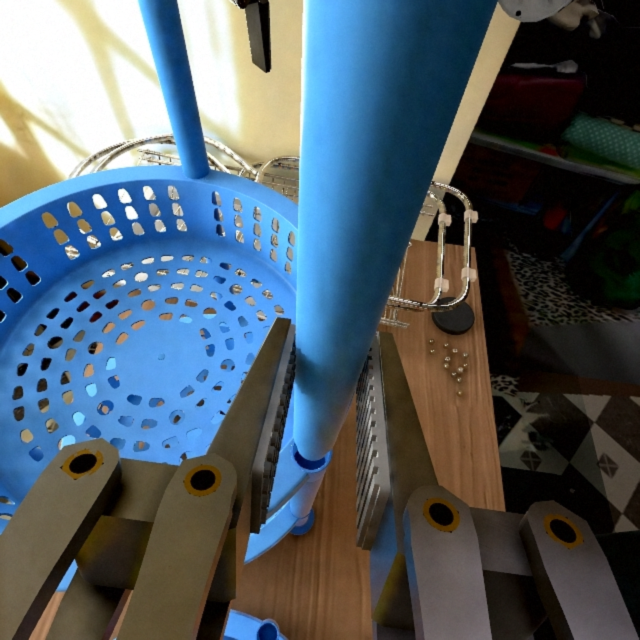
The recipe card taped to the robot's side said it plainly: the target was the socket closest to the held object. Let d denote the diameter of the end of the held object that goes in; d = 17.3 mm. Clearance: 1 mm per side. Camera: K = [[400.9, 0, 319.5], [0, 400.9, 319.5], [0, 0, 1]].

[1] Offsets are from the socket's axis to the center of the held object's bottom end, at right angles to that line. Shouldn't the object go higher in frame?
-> No
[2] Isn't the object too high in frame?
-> Yes
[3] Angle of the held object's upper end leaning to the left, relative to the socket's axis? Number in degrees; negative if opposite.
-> 0.1
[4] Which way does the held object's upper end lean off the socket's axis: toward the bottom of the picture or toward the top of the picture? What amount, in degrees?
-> up, 0.2°
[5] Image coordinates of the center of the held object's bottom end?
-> (313, 444)
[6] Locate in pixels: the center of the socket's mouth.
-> (311, 450)
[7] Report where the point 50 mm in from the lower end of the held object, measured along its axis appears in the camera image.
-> (319, 412)
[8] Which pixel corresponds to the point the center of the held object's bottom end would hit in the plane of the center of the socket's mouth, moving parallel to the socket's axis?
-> (312, 447)
